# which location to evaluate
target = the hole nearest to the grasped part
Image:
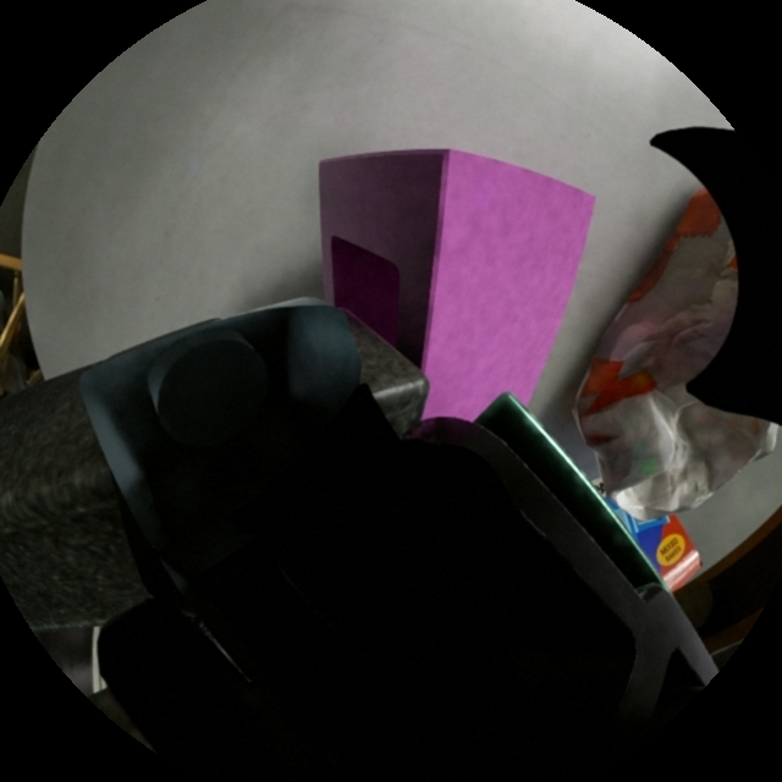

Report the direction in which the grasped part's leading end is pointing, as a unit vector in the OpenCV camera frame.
[0.82, -0.24, 0.51]
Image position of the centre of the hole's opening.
x=360, y=345
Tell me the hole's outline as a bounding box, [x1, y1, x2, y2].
[330, 233, 400, 452]
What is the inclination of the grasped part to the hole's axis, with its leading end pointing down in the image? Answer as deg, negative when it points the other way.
4
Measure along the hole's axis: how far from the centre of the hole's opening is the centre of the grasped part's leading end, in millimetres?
5.5 mm
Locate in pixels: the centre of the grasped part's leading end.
x=371, y=428
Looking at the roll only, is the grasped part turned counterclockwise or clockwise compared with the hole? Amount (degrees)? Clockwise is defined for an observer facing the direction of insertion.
1 deg counterclockwise
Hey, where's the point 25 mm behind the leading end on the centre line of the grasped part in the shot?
x=269, y=463
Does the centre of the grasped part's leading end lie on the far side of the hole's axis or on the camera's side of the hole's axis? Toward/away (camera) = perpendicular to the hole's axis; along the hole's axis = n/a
camera's side
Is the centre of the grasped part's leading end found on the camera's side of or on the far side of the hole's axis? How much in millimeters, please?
2.8 mm to the camera's side
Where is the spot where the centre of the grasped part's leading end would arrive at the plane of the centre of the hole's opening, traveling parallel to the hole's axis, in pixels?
x=391, y=420
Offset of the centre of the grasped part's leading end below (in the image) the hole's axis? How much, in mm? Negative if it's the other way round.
19.9
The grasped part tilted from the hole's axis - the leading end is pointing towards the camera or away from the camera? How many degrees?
7 deg away
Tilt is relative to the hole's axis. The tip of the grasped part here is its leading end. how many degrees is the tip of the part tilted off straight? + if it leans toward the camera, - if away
-7°
